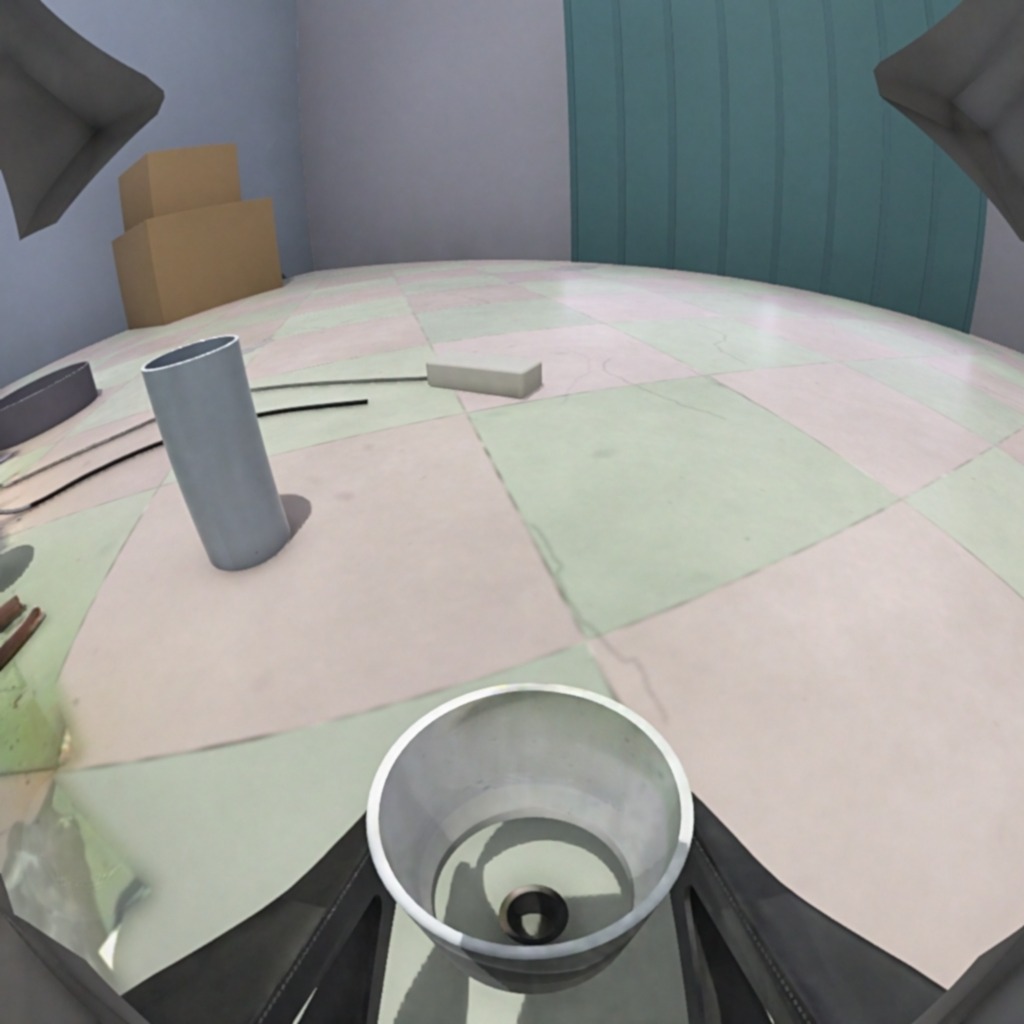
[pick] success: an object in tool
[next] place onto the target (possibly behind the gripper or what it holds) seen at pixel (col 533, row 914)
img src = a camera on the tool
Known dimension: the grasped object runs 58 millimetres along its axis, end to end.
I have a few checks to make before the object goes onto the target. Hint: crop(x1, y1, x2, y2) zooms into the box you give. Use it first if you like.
crop(400, 700, 690, 990)
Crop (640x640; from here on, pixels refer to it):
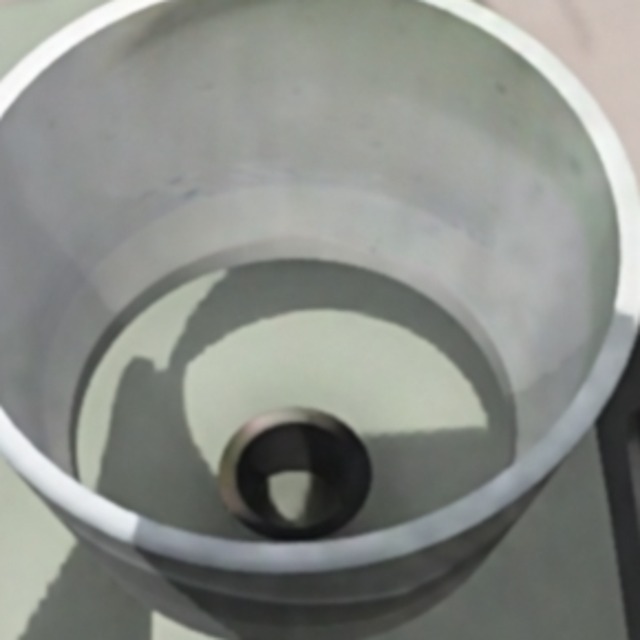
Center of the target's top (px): [294, 473]
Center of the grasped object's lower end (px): [293, 437]
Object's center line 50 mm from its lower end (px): [287, 268]
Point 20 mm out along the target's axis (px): [295, 440]
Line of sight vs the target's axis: 11°
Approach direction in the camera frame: [0.04, 0.84, 0.55]
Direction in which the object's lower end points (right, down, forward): [0.04, 0.87, 0.49]
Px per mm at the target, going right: 8.6
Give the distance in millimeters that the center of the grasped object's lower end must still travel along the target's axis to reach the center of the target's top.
Hard to tell from nearly end-on: probably 0 to 9 mm. A side view would help.
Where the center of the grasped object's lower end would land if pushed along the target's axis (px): [293, 443]
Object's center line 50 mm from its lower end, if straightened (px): [292, 306]
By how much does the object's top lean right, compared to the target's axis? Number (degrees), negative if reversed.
0
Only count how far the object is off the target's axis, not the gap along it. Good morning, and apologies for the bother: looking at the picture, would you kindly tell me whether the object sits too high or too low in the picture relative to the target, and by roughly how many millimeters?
Too high, by 3.9 mm
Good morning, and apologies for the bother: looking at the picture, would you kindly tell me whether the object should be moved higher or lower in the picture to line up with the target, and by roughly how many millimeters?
Lower, by 3.9 mm
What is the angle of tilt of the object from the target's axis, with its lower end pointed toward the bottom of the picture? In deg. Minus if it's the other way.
4
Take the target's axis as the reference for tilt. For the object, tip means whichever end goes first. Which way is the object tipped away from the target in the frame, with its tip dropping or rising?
dropping
